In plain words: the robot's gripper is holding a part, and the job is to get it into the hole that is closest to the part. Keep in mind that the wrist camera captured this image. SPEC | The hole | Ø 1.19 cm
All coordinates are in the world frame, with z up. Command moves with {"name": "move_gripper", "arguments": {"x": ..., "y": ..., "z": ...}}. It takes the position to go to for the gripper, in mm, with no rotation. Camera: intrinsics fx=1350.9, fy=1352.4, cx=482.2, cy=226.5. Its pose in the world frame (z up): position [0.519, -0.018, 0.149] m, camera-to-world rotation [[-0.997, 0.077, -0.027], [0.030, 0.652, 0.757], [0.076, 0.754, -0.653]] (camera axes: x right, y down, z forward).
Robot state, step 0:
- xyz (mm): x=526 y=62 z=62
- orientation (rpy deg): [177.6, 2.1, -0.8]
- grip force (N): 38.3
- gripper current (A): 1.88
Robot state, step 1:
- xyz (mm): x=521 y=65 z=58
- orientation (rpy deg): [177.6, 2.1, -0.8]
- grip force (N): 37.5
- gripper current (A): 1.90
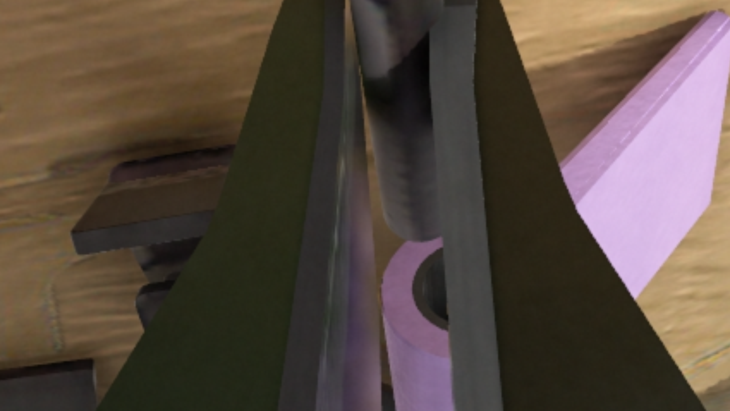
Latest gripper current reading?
1.90 A
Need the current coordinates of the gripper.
x=521 y=65 z=58
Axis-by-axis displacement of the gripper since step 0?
x=-5 y=3 z=-4
